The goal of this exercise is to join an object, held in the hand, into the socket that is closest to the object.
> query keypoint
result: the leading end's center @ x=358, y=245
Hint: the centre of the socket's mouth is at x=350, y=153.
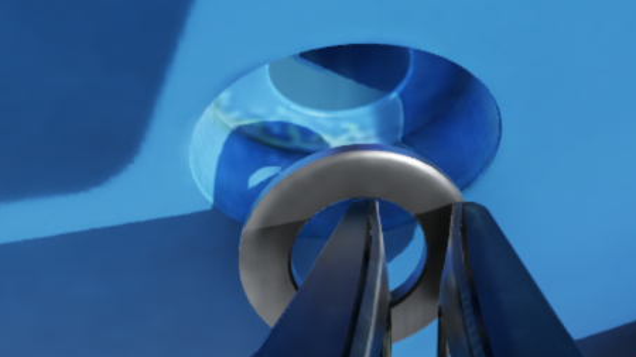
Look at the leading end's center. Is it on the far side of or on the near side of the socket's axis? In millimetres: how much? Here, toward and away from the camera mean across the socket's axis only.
9 mm to the far side

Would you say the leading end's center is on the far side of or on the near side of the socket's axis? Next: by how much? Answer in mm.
9 mm to the far side

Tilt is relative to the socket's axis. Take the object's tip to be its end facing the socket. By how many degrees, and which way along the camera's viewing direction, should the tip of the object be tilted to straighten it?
23° toward the camera

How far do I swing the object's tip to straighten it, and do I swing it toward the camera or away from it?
23°, toward the camera
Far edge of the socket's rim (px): x=359, y=236
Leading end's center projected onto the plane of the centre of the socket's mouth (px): x=352, y=191
